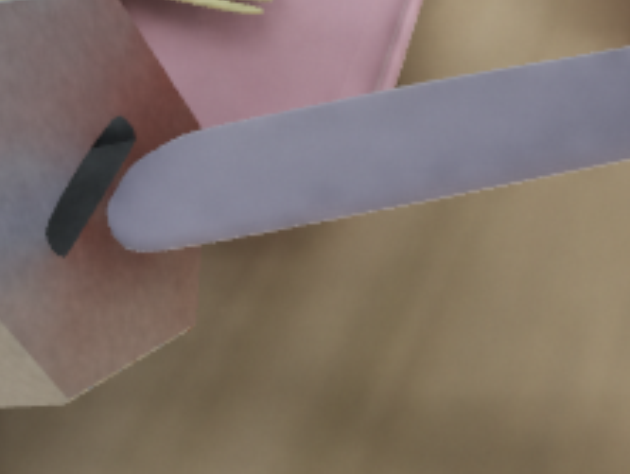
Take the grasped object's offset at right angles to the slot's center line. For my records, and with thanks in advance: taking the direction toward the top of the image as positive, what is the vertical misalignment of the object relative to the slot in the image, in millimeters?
-2 mm
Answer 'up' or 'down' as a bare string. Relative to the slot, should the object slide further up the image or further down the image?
up
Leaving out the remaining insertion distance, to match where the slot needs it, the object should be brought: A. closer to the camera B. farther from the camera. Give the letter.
A
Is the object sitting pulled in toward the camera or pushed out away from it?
Pushed out away from the camera, 1 mm.
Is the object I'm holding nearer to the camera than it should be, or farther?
It's farther than it should be.
